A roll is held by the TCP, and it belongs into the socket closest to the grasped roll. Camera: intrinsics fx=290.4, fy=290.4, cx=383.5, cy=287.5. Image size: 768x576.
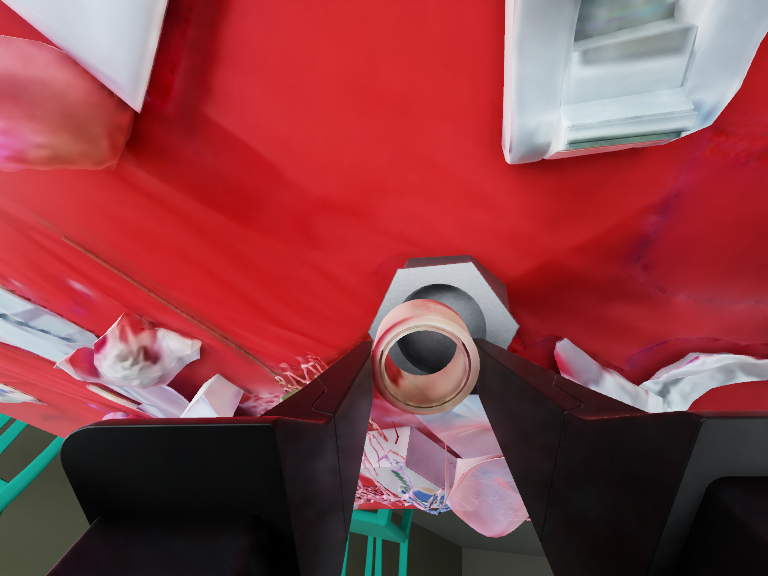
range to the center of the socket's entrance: 12.2 cm
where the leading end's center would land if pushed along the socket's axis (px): (424, 340)
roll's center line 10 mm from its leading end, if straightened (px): (418, 348)
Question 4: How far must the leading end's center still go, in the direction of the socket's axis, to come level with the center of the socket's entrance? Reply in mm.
Hard to tell when looking along the axis: about 6 to 19 mm. A look from the side would settle it.
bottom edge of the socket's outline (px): (438, 375)
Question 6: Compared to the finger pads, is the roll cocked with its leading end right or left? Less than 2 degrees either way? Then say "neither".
right
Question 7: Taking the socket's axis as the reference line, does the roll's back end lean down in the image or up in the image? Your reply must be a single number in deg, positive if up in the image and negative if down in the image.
-16
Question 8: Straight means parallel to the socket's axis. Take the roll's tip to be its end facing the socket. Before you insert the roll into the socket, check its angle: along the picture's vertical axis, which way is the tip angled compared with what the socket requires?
Up
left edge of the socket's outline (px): (393, 328)
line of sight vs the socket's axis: 8 degrees
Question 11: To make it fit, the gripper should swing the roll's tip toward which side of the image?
Right
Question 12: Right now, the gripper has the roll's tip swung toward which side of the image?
Left
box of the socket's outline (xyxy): [394, 283, 486, 375]
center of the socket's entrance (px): (438, 329)
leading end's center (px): (421, 343)
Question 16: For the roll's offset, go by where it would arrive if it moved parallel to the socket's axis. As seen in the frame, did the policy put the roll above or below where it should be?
Below
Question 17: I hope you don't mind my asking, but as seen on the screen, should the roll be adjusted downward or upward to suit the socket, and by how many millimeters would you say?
Upward, 4.7 mm
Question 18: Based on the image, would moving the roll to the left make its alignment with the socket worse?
Yes
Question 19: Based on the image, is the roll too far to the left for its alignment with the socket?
Yes
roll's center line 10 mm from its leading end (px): (423, 356)
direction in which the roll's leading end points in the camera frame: [0.07, -0.27, 0.96]
